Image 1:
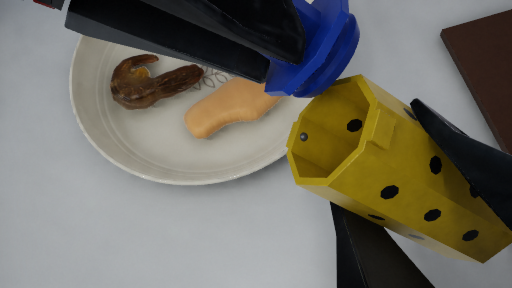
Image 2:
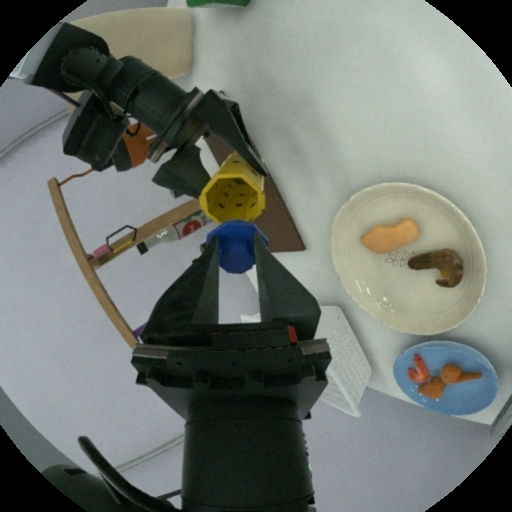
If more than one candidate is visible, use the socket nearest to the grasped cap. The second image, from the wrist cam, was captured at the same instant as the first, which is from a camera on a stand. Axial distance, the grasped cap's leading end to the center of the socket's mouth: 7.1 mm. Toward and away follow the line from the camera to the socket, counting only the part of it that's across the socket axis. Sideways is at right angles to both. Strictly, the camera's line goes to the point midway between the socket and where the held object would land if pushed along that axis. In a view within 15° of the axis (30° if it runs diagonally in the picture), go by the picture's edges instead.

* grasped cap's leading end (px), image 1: (329, 61)
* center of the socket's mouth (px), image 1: (327, 130)
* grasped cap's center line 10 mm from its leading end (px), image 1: (310, 47)
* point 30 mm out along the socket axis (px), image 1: (267, 95)
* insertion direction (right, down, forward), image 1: [0.79, 0.40, 0.47]
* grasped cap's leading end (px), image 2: (236, 236)
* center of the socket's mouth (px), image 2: (231, 202)
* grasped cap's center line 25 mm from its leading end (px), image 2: (236, 258)
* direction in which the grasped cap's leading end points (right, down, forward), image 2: [-0.08, -0.71, 0.70]
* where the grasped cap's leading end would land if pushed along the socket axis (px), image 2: (237, 231)
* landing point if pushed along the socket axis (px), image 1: (342, 69)
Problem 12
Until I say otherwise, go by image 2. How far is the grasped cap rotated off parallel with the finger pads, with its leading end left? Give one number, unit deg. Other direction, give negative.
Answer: 1
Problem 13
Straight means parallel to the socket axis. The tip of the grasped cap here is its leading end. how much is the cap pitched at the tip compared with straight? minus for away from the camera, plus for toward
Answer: +4°
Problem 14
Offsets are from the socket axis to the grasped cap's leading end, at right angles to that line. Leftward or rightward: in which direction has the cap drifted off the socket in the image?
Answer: Rightward
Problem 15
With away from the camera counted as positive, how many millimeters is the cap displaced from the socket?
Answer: 25.3 mm
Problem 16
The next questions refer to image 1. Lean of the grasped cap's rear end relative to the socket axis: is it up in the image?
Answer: yes
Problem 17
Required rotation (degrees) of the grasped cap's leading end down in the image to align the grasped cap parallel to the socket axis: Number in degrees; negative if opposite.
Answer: -2
